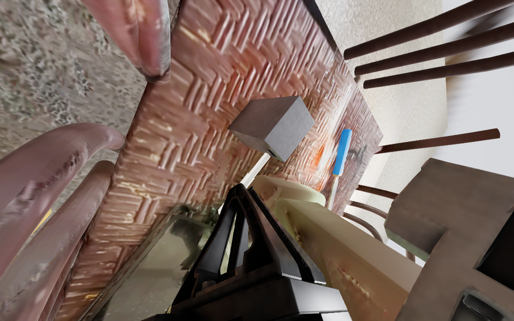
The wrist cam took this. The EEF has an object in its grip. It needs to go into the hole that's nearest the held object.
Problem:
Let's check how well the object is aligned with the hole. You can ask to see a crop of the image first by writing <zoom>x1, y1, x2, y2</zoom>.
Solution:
<zoom>210, 110, 310, 210</zoom>
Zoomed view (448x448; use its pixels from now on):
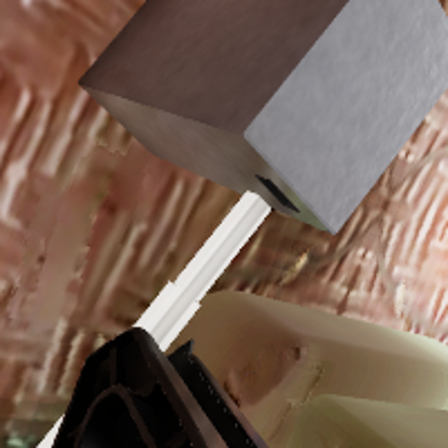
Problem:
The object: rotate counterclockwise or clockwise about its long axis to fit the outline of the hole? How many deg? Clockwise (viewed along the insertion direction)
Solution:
Unclear from this view: probably between 18° clockwise and 10° counterclockwise. A closer look or another angle would help.
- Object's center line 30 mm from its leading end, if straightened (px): (166, 318)
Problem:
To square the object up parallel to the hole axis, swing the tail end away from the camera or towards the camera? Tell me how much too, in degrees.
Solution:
Towards, 1°
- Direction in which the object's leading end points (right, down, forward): [0.62, -0.78, 0.10]
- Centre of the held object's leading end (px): (260, 199)
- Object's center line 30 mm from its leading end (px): (166, 317)
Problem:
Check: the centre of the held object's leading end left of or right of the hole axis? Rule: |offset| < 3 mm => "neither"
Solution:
neither
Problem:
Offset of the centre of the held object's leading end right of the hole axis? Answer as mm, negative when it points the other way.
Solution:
-2.0
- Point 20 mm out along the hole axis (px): (213, 275)
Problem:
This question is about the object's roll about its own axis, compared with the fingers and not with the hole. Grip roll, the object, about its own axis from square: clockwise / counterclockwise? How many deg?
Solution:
Hard to tell from this view: somewhere between 8° clockwise and 20° counterclockwise. A closer look or another angle would help.
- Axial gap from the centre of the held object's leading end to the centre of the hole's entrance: 1.8 mm
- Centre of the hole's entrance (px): (277, 193)
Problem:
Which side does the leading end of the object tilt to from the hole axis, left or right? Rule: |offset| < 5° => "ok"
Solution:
ok
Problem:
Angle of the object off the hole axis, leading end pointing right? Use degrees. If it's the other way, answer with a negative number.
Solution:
0
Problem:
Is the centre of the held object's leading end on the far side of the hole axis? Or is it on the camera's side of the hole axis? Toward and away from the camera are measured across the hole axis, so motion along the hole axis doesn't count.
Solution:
Far side
